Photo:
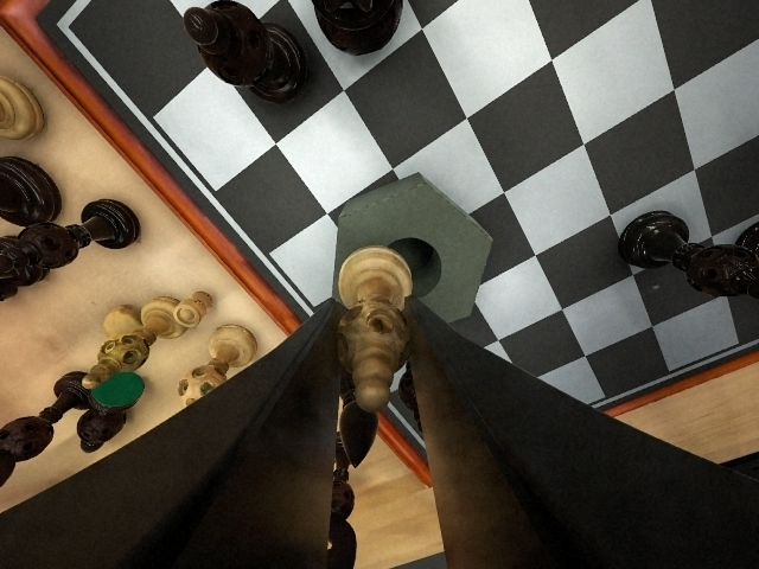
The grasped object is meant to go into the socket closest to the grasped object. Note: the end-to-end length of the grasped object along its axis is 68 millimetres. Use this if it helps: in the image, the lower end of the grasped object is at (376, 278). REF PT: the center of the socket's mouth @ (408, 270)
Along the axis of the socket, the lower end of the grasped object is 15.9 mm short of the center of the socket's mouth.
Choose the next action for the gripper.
Move the grasped object 13.7 mm right and 3.9 mm away from the camera. Then slide it straight in.
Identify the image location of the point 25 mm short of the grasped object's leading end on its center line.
(374, 310)
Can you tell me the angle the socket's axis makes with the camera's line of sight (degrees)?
23
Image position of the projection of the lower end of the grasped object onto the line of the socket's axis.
(411, 285)
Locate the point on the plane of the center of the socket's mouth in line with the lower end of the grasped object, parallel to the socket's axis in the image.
(377, 263)
